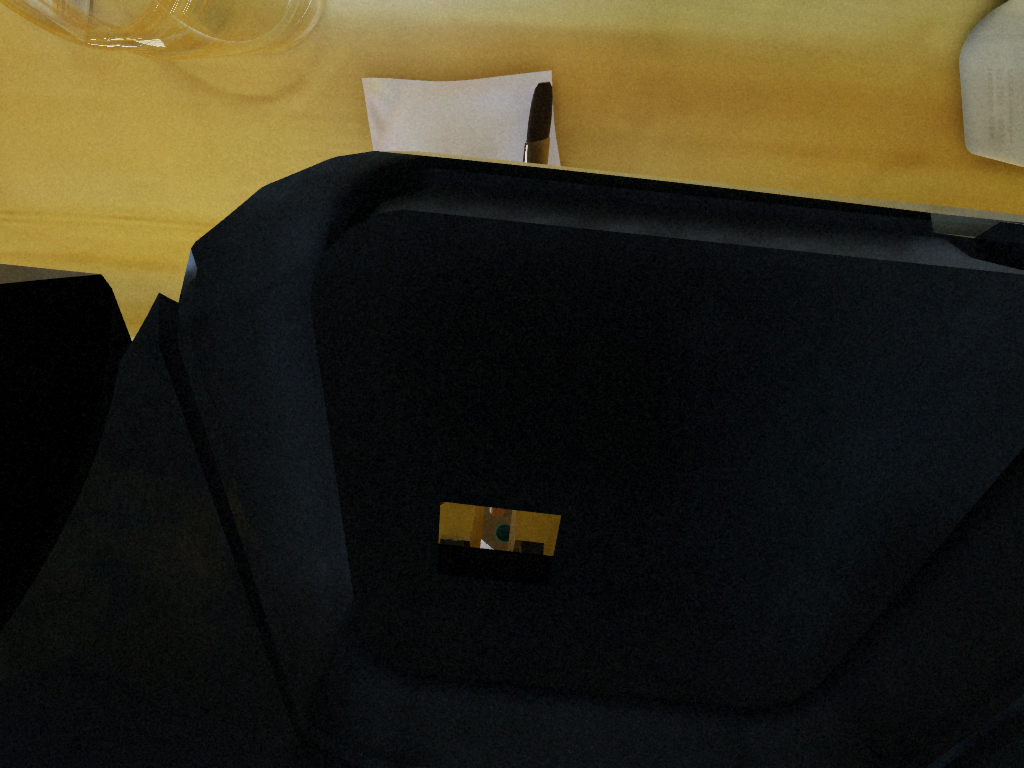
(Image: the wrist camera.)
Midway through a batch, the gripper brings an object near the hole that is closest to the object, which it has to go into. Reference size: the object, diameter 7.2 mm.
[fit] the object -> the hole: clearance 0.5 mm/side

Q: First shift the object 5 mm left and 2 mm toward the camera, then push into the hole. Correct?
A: Not yet. That move goes the wrong way. Tilt the object's tail end 6 degrees away from the camera, pivoting on its leading end. Shift the object 5 mm right and 2 mm toward the camera. Then push it straight in.
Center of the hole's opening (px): [505, 532]
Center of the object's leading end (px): [496, 510]
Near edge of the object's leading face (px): [495, 517]
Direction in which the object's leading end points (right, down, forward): [-0.08, 0.68, 0.73]
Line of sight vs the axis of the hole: 30 degrees
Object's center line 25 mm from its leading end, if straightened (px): [500, 474]
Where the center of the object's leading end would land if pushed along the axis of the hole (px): [495, 527]
